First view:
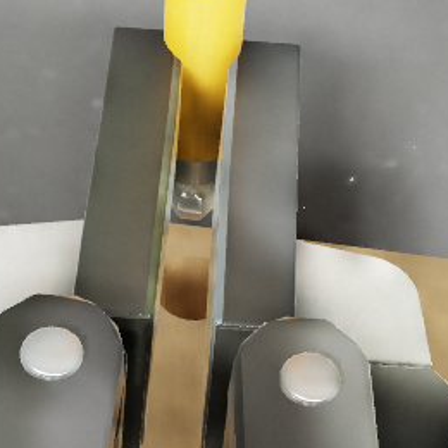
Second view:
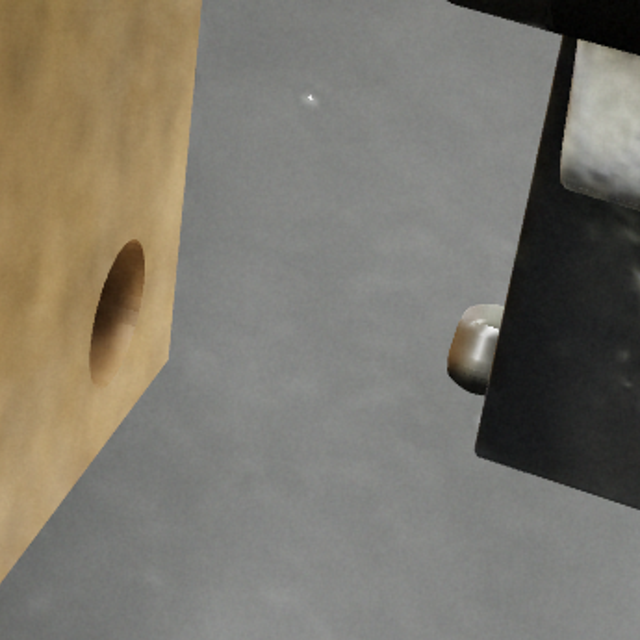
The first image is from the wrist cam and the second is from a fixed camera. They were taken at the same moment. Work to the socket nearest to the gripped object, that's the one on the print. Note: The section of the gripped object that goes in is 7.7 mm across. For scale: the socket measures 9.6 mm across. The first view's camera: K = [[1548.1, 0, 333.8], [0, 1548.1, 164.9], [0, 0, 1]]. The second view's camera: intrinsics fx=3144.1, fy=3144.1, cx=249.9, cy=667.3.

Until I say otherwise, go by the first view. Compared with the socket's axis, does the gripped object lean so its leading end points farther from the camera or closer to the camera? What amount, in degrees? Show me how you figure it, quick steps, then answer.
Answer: Leading end at (191, 207)
20 mm back along its center line: (199, 78)
If it were straight, that would be at (197, 86)
The difference has a component of 8.9 px farther from the camera
At about 7.44 px/mm, that's 8.9 / 7.44 = 1.2 mm
Its tail end leans asin(1.2 / 20) = 3° that way, so its leading end points closer to the camera
So: closer, 3°
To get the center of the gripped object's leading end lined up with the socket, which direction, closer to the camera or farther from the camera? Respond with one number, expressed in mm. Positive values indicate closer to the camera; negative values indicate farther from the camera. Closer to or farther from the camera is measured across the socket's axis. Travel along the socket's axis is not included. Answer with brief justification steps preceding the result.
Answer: The first view: leading end at (191, 207), socket at (194, 287)
The second view: leading end at (456, 340), socket at (117, 314)
Let g be the gap along the axis, d the offset away from the first view's camera, and s the offset to the right in the first view
s ≈ -0.7 mm
In the first view it looks 8.8 mm out along the axis: 0.56 g + 0.83 d = 8.8
In the second view it looks 20.1 mm out along the axis: 0.96 g + 0.16 d - 0.22 s = 20.1
Solving: g = 21.4 mm, d = -3.8 mm
So: -3.8
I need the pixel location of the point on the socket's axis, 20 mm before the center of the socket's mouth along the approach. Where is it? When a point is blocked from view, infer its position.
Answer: (199, 187)
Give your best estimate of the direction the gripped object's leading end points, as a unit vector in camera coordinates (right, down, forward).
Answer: [-0.11, 0.67, 0.74]
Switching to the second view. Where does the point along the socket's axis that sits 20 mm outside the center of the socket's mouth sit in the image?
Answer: (424, 393)
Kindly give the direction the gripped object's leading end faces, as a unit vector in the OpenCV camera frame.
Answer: [-0.93, -0.31, 0.17]
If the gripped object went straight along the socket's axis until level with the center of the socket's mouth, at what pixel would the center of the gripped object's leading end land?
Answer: (123, 256)
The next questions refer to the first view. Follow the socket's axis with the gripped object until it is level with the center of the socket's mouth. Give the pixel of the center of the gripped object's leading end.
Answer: (187, 314)
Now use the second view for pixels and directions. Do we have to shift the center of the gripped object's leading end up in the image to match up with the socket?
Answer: no
